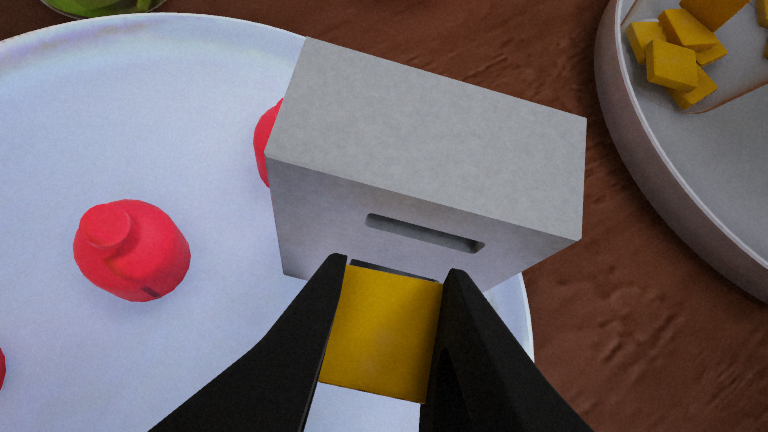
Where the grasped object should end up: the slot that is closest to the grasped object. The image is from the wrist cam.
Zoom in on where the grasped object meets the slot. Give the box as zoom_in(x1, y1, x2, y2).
zoom_in(270, 112, 590, 432)
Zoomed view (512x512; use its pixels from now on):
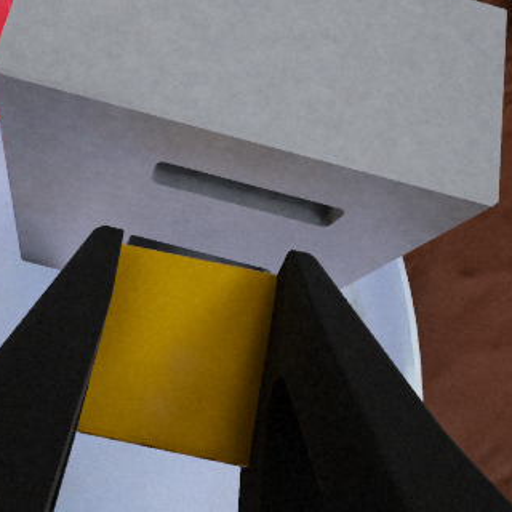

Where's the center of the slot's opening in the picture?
(246, 195)

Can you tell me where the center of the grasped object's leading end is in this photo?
(197, 261)

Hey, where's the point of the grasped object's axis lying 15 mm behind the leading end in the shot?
(174, 381)

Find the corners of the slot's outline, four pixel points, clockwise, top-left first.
(157, 160), (348, 210), (326, 228), (149, 181)

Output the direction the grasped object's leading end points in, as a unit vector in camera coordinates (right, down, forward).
[0.19, -0.93, 0.32]

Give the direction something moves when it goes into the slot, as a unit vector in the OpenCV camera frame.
[0.21, -0.90, 0.38]

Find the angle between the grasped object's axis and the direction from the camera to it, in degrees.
78

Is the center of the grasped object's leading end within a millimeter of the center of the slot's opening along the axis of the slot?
no

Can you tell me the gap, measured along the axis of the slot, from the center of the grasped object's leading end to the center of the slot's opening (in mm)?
10

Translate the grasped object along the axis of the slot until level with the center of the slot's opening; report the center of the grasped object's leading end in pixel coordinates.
(213, 188)

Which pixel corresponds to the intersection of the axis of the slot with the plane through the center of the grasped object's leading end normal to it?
(232, 268)

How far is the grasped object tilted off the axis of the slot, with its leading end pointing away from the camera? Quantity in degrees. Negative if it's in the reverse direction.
-4

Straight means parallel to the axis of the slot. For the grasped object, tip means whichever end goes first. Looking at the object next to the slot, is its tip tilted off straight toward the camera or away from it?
Its tip is tilted off toward the camera.

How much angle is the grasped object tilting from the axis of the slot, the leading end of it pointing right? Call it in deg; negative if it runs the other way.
-1

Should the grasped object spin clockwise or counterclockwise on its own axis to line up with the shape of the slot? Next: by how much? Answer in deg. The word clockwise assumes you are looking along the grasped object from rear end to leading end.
7° clockwise

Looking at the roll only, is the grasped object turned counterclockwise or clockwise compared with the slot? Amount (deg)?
7° counterclockwise

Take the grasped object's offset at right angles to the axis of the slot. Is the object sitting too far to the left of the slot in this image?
Yes

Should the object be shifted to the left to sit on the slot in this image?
No

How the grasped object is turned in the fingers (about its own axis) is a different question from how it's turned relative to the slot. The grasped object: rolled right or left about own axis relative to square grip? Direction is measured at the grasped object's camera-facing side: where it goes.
left
